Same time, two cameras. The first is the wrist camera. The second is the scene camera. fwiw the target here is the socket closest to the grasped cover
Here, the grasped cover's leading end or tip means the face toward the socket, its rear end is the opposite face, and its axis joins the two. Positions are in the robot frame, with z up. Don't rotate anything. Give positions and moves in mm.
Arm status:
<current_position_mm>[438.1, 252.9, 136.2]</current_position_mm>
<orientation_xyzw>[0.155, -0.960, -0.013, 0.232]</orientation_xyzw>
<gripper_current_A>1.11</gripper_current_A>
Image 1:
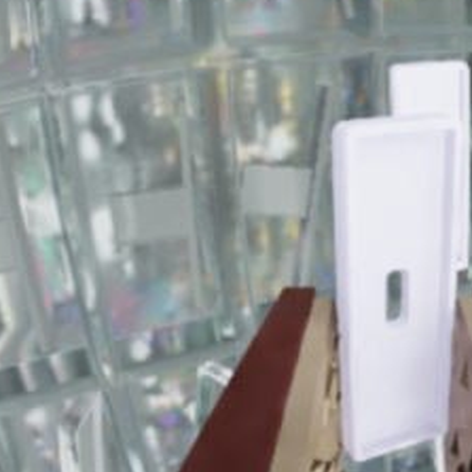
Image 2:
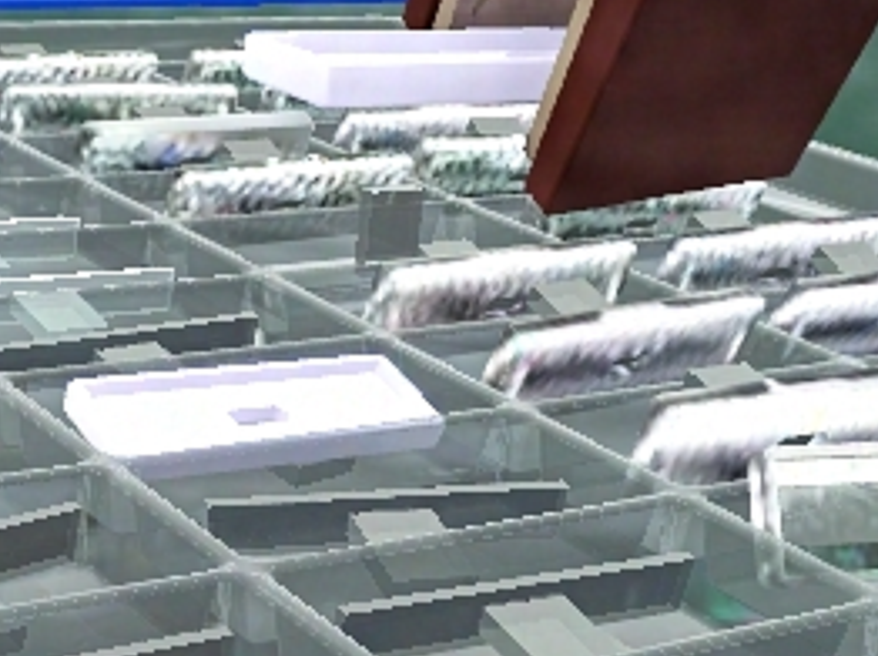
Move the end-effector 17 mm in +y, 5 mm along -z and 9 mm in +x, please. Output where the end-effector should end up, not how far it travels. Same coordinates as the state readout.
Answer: [447.1, 269.9, 131.2]

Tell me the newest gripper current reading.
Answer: 1.11 A

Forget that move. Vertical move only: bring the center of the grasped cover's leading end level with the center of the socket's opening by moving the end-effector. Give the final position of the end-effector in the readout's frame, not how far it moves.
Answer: [438.1, 252.9, 102.6]
